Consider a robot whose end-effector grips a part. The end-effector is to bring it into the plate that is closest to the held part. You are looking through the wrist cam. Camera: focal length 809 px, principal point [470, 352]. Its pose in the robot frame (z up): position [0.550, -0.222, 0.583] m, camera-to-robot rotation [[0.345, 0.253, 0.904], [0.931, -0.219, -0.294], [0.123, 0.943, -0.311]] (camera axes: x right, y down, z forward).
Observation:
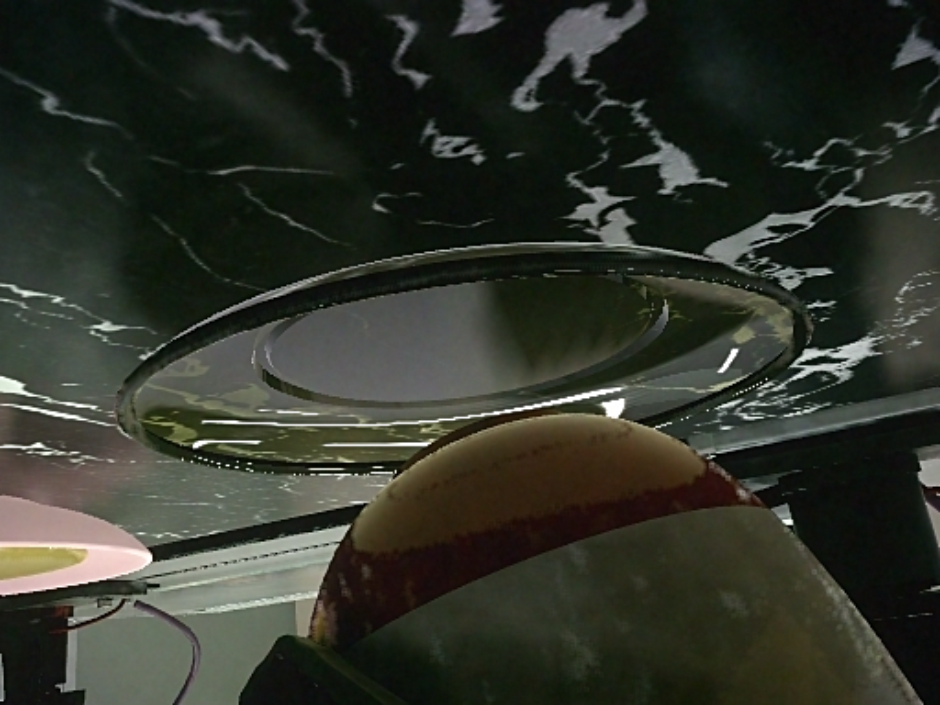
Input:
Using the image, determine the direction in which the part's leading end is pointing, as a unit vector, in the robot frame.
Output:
[0.14, -0.27, -0.95]
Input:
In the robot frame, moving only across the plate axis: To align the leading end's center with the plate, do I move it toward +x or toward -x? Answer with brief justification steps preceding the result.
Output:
Move to the right ≈ -1.8 mm, along [0.31, 0.95, 0.00]
Move away from the viewer ≈ 10.3 mm, along [0.95, -0.31, 0.00]
x: -1.8 × 0.31 + 10.3 × 0.95 = 9.2 mm
Answer: +x
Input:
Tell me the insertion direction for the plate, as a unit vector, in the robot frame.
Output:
[0.00, 0.00, -1.00]
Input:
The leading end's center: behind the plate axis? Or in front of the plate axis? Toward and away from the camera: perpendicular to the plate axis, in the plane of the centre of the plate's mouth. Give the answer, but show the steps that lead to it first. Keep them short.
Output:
Leading end at [485, 463], plate at [470, 408]
Gap along the axis ≈ 15.6 mm
Pushed straight in, it lands at [476, 396]
Its miss has a component of 11.1 px toward the viewer
Scale that way ≈ 1.08 px/mm
Offset = 11.1 / 1.08 = 10.3 mm
Answer: In front
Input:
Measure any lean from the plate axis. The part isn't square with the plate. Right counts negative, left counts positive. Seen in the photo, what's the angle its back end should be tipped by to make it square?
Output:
12°
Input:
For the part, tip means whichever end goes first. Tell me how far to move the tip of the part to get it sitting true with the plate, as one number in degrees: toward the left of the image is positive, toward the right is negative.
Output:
-12°
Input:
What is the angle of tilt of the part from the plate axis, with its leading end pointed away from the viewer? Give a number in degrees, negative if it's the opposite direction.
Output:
13
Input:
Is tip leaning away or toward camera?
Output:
away
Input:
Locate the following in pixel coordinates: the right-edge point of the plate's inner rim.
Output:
[783, 367]
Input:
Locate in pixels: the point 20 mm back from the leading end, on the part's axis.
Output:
[517, 547]
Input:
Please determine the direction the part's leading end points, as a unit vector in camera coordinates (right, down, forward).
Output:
[-0.32, -0.80, 0.50]
